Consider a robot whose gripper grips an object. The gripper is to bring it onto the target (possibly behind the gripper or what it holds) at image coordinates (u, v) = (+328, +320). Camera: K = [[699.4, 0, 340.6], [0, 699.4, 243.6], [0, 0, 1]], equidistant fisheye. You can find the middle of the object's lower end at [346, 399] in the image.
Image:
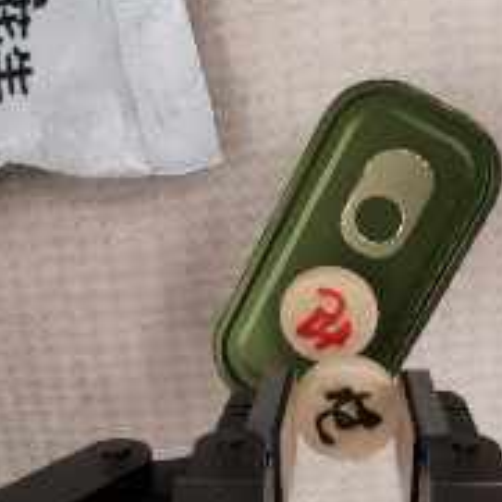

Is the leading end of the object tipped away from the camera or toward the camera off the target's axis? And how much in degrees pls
2° away
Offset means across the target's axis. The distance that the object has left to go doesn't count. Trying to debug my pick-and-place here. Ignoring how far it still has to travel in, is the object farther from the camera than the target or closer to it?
Farther
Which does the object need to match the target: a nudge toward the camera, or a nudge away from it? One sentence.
It needs a nudge toward the camera.
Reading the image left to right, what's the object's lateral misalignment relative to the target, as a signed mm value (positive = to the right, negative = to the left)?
+5.3 mm
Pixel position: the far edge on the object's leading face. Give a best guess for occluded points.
[344, 443]
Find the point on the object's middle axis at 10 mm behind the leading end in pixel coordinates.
[347, 417]
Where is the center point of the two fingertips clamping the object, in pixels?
[347, 420]
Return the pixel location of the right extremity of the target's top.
[375, 322]
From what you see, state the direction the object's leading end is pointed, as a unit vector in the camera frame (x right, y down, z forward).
[0.01, -0.19, 0.98]
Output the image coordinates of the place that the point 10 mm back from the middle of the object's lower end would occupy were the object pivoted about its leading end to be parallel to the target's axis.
[346, 418]
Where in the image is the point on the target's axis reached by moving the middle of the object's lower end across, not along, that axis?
[326, 342]
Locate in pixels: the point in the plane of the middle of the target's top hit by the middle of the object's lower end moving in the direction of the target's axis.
[347, 374]
